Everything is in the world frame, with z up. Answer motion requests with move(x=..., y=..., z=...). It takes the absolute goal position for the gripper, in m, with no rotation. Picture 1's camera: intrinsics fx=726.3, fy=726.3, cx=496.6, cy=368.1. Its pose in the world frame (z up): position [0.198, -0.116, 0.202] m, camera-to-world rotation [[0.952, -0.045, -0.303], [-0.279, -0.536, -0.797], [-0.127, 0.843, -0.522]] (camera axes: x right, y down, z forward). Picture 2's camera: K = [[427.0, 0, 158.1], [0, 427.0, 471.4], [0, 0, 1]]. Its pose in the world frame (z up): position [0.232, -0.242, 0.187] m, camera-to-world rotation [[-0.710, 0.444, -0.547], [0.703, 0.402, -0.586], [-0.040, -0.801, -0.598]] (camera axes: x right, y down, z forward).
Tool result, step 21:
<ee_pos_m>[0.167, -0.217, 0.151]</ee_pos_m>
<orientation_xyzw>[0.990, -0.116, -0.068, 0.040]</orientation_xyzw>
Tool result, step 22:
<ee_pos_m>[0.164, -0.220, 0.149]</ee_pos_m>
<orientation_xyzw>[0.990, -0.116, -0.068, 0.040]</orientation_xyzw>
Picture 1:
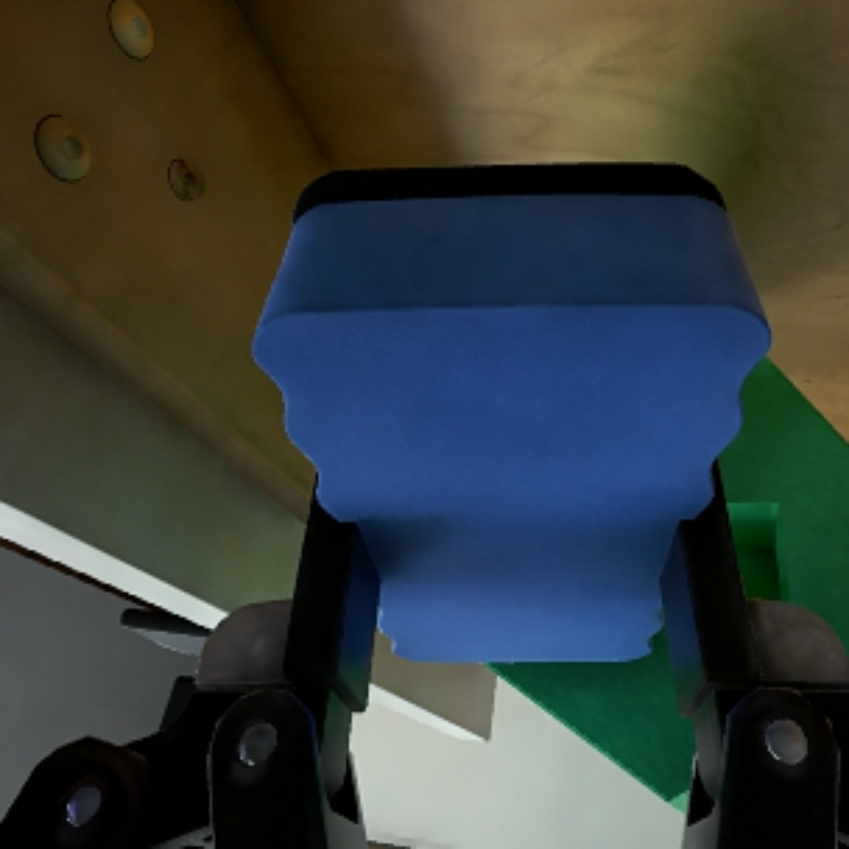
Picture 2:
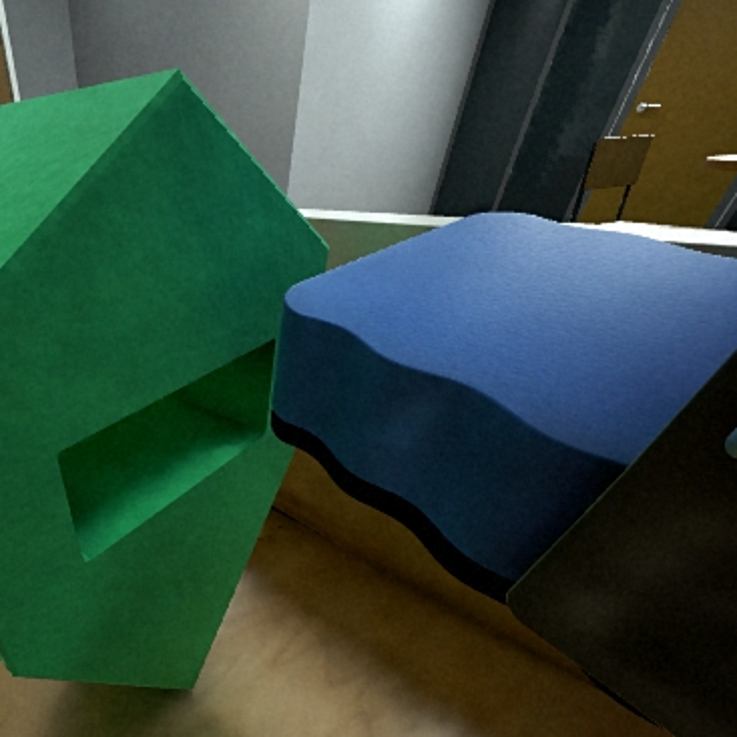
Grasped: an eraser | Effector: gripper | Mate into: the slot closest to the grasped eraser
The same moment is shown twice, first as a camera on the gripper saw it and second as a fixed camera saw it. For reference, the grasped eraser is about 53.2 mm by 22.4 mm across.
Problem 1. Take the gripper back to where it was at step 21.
move(x=0.167, y=-0.217, z=0.151)
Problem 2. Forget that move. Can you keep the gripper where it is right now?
move(x=0.164, y=-0.220, z=0.149)
